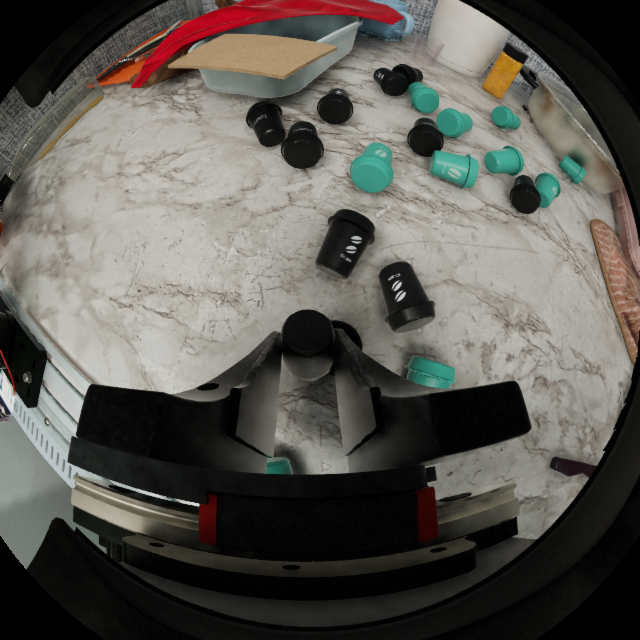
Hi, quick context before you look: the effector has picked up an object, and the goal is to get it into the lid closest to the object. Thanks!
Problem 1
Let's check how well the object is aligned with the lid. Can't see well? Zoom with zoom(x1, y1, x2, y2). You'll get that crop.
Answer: zoom(240, 280, 400, 440)
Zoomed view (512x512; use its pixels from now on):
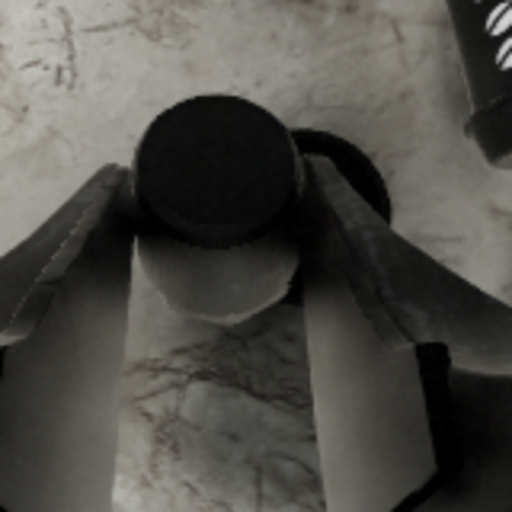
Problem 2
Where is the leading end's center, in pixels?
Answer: (220, 248)
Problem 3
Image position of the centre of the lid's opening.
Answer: (304, 216)
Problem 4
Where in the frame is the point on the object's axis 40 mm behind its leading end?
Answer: (216, 164)
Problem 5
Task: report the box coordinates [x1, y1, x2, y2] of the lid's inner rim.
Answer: [225, 138, 382, 295]
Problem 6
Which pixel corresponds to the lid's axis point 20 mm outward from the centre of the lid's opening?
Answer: (316, 208)
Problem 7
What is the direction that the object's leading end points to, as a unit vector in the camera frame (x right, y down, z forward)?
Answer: [-0.02, 0.44, 0.90]
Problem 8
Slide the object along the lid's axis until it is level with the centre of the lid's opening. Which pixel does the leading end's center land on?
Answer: (220, 250)
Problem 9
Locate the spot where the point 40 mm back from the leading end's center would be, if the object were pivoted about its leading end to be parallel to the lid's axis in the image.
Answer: (221, 238)
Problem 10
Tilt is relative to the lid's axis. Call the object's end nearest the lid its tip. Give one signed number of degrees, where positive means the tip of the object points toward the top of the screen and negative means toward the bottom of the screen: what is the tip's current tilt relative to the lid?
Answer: -16
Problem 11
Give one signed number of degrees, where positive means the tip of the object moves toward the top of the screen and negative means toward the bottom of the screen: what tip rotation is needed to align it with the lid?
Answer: 16
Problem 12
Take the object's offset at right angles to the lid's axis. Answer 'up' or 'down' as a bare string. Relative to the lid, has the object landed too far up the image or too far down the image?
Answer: down
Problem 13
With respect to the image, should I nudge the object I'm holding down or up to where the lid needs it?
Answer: up
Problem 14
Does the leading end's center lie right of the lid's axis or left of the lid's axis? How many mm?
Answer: left, 17.2 mm
